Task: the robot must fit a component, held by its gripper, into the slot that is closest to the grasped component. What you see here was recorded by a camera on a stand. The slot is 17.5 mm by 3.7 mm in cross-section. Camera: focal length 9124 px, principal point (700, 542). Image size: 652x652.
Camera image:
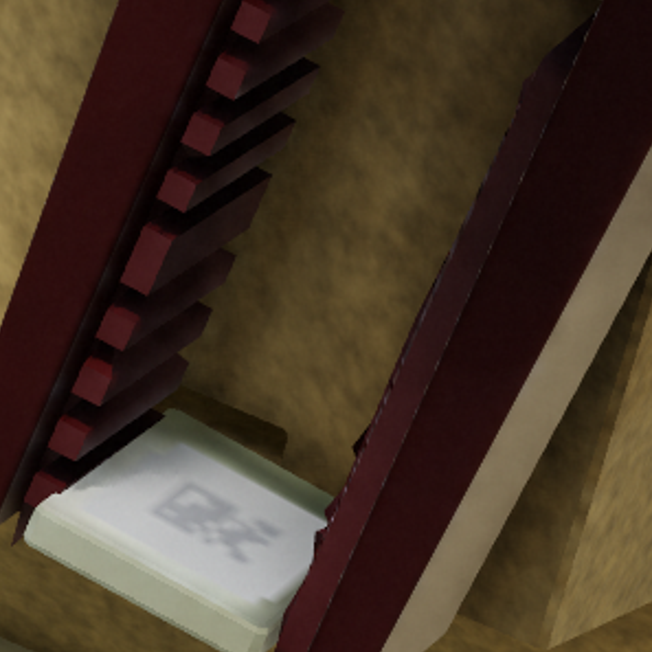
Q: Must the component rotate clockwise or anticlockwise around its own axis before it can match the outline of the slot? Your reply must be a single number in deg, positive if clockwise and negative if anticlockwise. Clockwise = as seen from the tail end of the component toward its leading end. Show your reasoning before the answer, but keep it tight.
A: Across its leading end, its midline runs from (162, 421) to (385, 544)
Matched to the slot, that would run from (156, 439) to (391, 526)
So it's rolled about 9° clockwise
So: -9
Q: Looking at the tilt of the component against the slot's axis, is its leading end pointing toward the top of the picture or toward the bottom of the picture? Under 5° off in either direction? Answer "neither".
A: Up
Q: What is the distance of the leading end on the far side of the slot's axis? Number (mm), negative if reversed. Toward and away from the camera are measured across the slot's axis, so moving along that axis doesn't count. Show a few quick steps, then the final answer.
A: Leading end at (273, 483), slot at (167, 408)
Gap along the axis ≈ 7.7 mm
Pushed straight in, it lands at (324, 463)
Its miss has a component of 126.0 px nearer to the camera
Scale that way ≈ 13.47 px/mm
Offset = 126.0 / 13.47 = 9.4 mm
So: -9.4
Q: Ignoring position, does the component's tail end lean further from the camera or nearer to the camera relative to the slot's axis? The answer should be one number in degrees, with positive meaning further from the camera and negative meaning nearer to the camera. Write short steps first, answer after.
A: Leading end at (273, 483)
20 mm back along its center line: (171, 562)
If it were straight, that would be at (137, 537)
The difference has a component of 21.8 px nearer to the camera
At about 14.02 px/mm, that's 21.8 / 14.02 = 1.6 mm
Its tail end leans asin(1.6 / 20) = 5° that way, so its leading end points further from the camera
So: -5
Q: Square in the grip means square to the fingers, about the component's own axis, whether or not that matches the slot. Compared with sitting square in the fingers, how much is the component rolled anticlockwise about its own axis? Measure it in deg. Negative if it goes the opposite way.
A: -1
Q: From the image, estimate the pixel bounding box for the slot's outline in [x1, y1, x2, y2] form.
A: [47, 334, 289, 482]
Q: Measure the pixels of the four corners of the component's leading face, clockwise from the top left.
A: (171, 402), (394, 525), (376, 563), (154, 441)
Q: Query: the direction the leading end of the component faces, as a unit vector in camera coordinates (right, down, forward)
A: [0.28, -0.25, 0.93]
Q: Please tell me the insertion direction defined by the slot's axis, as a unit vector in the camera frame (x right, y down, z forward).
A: [0.39, -0.18, 0.91]
